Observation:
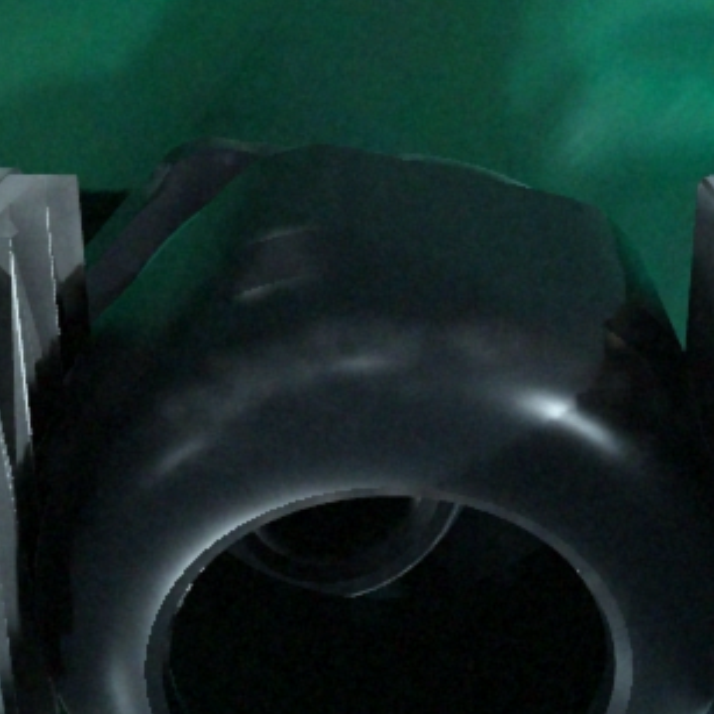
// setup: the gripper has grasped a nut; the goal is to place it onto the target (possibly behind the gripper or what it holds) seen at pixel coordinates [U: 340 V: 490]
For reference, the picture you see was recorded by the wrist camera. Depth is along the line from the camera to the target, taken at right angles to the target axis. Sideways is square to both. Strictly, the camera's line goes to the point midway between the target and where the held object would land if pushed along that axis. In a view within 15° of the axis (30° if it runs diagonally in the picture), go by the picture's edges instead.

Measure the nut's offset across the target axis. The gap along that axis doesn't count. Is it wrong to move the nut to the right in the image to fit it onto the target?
Yes
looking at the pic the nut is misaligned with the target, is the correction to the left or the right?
to the left
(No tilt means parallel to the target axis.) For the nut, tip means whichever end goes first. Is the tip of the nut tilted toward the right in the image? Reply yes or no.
yes
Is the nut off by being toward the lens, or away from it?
Toward the lens, 10.2 mm.
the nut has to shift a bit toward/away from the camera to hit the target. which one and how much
away, 10.2 mm
